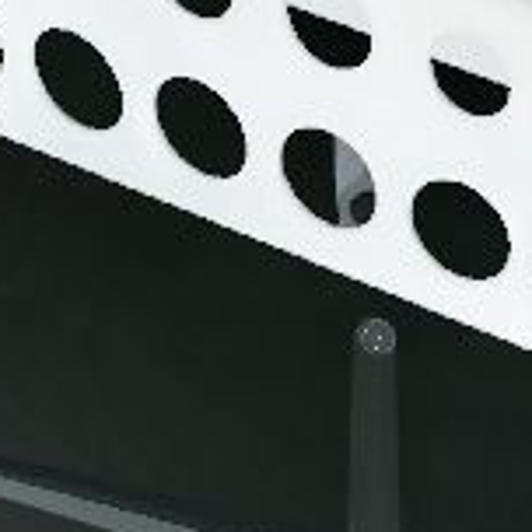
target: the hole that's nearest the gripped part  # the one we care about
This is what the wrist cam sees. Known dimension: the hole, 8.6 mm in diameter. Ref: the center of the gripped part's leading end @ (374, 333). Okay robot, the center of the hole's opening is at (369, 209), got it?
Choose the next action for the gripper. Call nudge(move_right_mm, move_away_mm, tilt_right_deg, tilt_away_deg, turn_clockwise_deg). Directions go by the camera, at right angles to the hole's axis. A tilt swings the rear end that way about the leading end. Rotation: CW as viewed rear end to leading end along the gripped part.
nudge(0.5, 0.2, 1, -1, 0)
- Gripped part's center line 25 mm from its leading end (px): (374, 388)

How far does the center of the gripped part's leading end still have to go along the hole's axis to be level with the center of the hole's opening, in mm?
Hard to tell from this far: probably 65 to 107 mm. A closer look would help.
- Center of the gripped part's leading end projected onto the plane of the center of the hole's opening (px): (366, 209)
